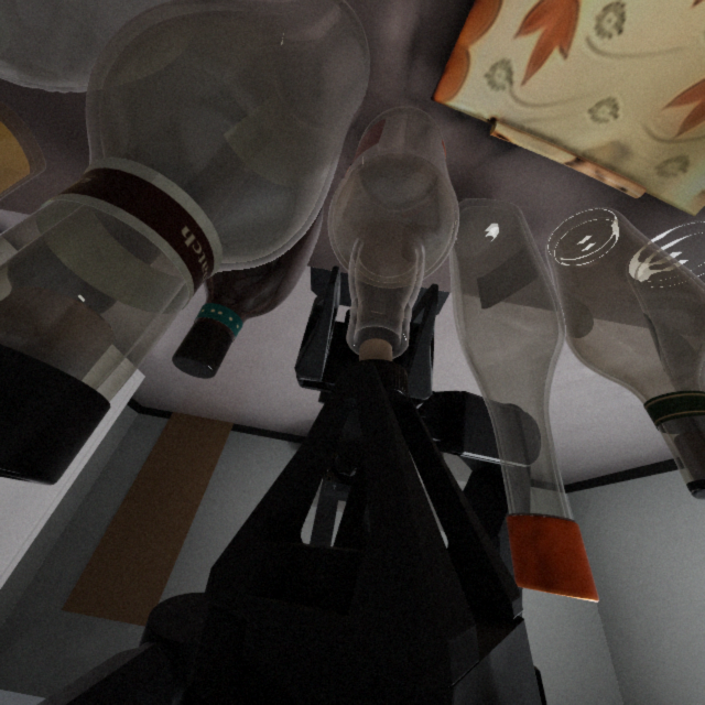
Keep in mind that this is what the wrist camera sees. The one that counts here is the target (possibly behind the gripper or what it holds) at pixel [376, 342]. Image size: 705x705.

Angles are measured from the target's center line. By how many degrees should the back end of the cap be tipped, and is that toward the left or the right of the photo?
5°, toward the left.
